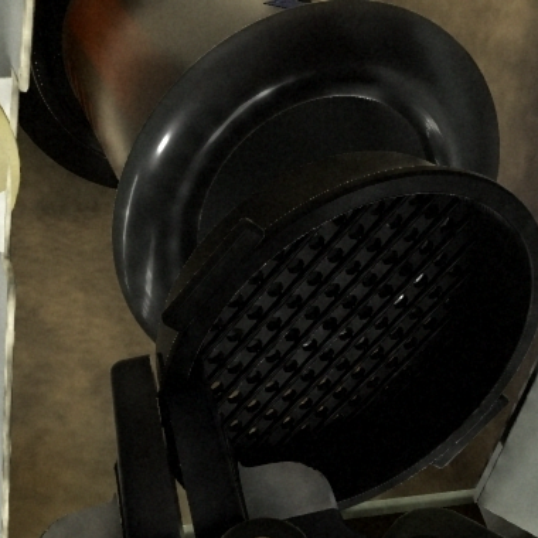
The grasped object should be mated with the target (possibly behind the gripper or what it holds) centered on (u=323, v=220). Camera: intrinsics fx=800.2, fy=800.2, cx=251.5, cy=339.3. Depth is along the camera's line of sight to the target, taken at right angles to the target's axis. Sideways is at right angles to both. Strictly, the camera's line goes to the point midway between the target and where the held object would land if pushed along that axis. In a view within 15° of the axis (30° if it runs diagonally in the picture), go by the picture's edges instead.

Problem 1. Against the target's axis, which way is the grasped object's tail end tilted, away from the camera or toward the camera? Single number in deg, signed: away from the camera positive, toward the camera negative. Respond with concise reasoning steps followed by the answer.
Leading end at (322, 315)
10 mm back along its center line: (346, 348)
If it were straight, that would be at (346, 347)
The difference has a component of 0.5 px away from the camera
At about 4.13 px/mm, that's 0.5 / 4.13 = 0.1 mm
Its tail end leans asin(0.1 / 10) = 1° that way, so its leading end points toward the camera
=> 1

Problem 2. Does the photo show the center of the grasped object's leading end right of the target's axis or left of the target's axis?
left

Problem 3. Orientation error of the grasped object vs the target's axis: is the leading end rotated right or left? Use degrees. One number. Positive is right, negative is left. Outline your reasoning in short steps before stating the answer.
Leading end at (322, 315)
10 mm back along its center line: (346, 348)
If it were straight, that would be at (346, 347)
The difference has a component of 0.0 px left
At about 5.89 px/mm, that's 0.0 / 5.89 = 0.0 mm
Its tail end leans asin(0.0 / 10) = 0° that way
=> 0

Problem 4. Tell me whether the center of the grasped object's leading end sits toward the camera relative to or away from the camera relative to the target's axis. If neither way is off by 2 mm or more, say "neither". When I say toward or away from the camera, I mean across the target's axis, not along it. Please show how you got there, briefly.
Leading end at (322, 315), target at (323, 220)
Gap along the axis ≈ 19.6 mm
Pushed straight on, it lands at (281, 262)
Its miss has a component of 5.2 px away from the camera
Scale that way ≈ 4.03 px/mm
Offset = 5.2 / 4.03 = 1.3 mm
=> neither
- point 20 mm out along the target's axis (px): (369, 272)
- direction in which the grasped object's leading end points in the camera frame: [-0.35, -0.57, 0.74]
